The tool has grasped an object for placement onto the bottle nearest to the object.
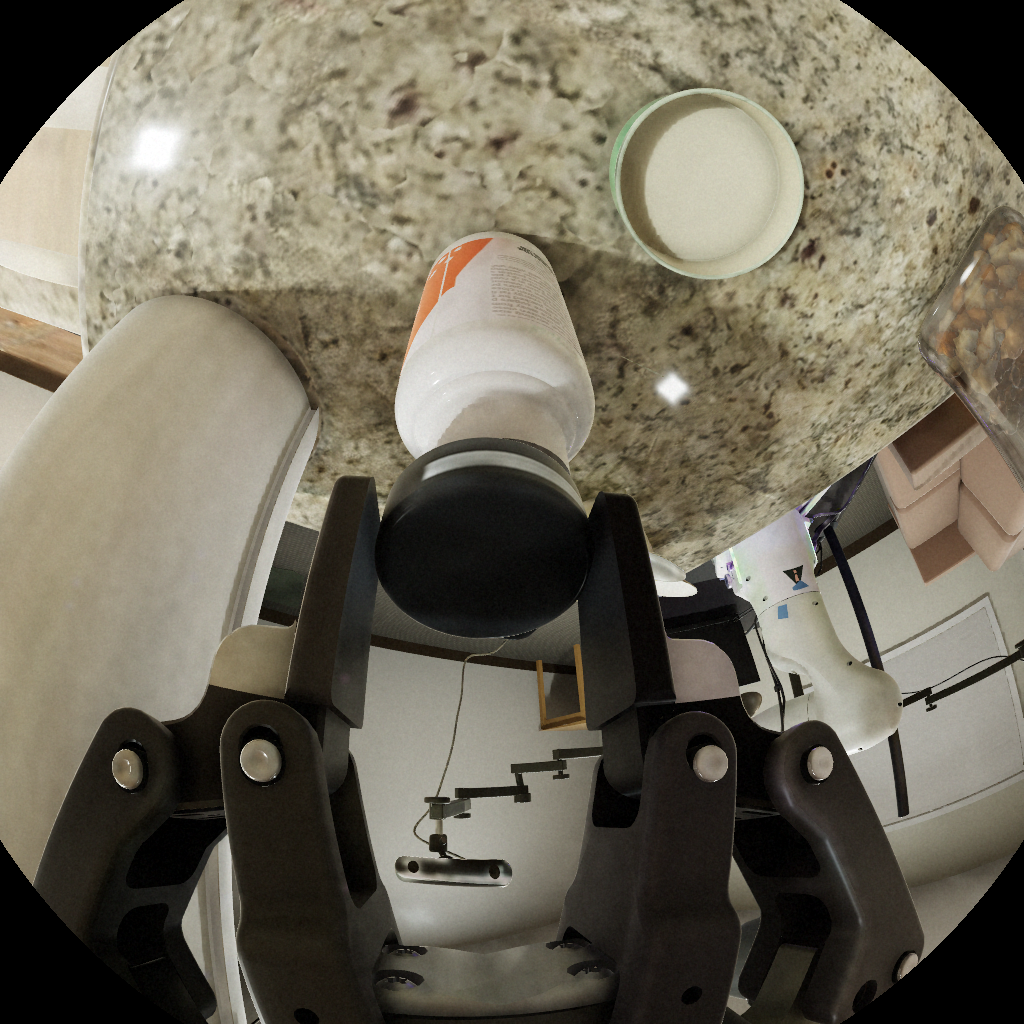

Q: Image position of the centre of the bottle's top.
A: (497, 491)
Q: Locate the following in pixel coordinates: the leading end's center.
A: (484, 526)
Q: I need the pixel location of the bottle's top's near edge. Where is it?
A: (497, 437)
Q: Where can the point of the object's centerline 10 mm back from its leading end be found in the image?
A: (485, 559)
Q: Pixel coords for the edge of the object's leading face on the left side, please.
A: (386, 529)
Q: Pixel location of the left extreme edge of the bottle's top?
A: (423, 493)
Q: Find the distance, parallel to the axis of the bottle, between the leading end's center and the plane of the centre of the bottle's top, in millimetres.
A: 8.3 mm
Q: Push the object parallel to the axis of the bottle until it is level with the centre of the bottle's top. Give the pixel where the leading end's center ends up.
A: (483, 493)
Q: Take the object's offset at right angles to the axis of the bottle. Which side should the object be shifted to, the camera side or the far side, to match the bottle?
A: The camera side, 0.6 mm.
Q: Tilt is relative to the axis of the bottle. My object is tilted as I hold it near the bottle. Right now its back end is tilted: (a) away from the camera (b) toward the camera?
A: b
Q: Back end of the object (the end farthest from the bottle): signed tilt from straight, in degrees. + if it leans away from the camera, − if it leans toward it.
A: -18°
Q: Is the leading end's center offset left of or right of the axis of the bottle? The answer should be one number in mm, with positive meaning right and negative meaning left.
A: -3.0
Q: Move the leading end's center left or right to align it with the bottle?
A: right
